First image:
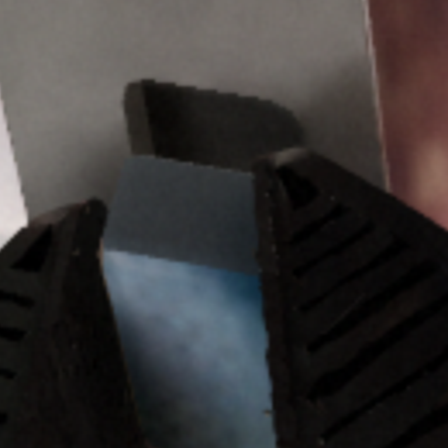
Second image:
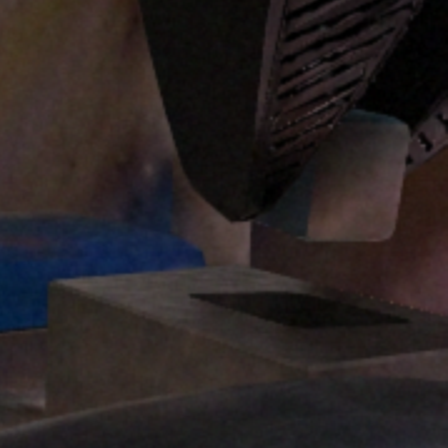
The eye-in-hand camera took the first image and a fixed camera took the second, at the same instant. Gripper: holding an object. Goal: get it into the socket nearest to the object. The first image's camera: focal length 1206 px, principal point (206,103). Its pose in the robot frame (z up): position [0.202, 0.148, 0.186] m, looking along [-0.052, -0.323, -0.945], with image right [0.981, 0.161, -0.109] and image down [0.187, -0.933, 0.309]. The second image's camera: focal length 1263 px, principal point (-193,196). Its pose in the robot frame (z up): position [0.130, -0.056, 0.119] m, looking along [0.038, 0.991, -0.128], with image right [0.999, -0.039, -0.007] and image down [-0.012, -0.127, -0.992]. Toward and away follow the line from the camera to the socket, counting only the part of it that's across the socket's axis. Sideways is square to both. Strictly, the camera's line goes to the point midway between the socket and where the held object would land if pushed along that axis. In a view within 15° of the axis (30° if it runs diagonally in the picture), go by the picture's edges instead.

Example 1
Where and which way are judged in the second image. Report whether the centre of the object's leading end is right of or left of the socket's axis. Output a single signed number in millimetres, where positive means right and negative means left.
0.0

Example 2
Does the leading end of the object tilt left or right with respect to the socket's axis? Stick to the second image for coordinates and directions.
Left

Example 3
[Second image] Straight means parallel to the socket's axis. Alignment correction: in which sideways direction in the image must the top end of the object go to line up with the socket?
Left

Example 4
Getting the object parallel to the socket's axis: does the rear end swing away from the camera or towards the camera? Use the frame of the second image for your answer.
Away

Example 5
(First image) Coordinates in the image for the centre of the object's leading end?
(218,249)

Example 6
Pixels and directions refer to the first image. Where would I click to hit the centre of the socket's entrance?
(229,199)

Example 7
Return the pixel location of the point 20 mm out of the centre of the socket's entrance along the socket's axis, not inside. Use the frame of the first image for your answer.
(206,300)

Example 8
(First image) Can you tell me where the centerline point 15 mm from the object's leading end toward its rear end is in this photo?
(204,357)

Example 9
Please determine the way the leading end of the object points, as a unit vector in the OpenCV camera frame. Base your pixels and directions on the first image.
[0.08, -0.41, 0.91]

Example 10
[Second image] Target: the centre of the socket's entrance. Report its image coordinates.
(294,307)

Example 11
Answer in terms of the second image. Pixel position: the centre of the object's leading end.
(298,226)

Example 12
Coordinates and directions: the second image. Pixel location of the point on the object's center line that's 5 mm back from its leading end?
(303,189)

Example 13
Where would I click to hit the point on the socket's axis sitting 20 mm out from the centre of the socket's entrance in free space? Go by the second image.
(301,156)

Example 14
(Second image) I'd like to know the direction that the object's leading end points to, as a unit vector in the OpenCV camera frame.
[-0.05, 0.97, 0.23]

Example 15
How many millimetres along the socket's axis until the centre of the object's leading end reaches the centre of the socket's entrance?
10.9 mm

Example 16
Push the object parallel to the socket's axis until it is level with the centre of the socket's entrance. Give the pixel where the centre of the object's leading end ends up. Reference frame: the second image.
(294,307)

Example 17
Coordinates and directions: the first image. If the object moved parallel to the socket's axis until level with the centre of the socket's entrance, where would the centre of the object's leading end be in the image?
(230,199)
